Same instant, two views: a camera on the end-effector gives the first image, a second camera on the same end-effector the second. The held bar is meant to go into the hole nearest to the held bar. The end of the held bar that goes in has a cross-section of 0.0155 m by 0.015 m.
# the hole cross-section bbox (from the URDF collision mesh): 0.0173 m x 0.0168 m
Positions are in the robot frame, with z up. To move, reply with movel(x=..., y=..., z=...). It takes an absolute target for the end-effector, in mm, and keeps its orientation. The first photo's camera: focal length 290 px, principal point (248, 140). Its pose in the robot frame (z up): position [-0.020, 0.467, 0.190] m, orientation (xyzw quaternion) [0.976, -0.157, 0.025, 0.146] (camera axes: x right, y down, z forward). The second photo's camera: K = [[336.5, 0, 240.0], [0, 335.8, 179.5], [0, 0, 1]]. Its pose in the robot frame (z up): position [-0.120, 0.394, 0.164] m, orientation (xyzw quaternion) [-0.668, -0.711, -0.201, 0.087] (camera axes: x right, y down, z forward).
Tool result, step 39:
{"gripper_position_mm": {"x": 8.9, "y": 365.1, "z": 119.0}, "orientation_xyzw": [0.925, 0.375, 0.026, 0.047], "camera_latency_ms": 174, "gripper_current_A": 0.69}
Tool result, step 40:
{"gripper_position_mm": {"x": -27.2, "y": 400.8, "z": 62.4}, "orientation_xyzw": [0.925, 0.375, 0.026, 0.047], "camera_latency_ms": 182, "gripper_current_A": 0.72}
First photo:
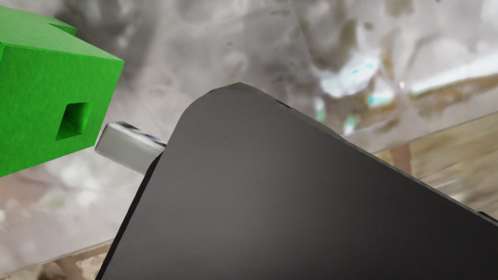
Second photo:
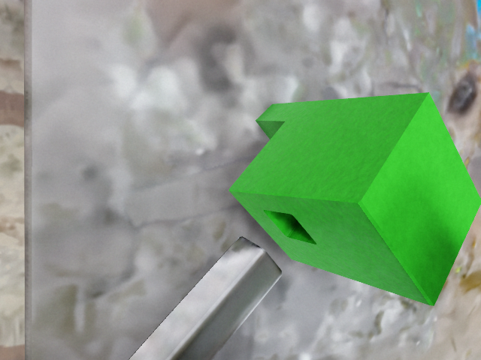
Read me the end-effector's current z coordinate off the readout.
62.4
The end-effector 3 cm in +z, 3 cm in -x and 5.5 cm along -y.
movel(x=-57.2, y=345.8, z=92.4)
